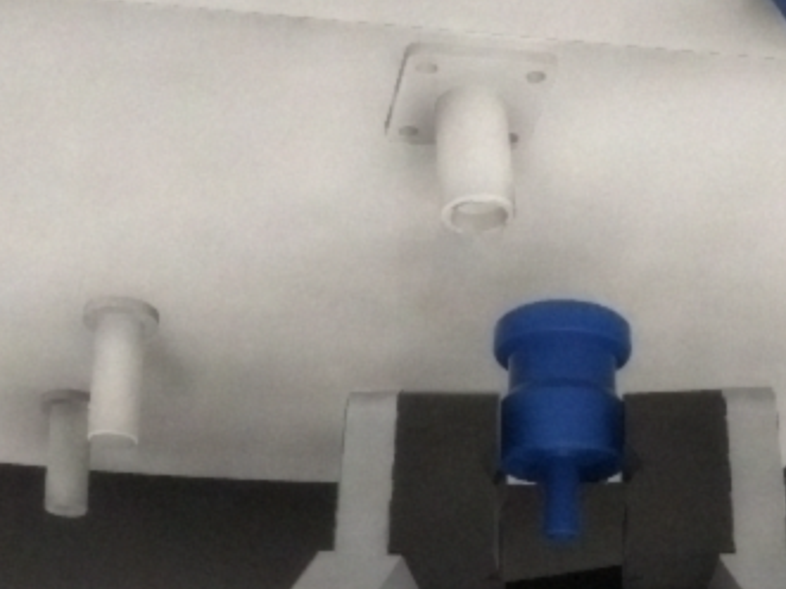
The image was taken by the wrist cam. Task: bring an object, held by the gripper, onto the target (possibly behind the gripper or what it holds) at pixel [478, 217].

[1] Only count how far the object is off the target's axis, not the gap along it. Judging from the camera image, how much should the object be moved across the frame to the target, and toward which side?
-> 7.6 mm toward the left
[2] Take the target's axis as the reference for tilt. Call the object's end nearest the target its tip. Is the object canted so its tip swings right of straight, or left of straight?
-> Right
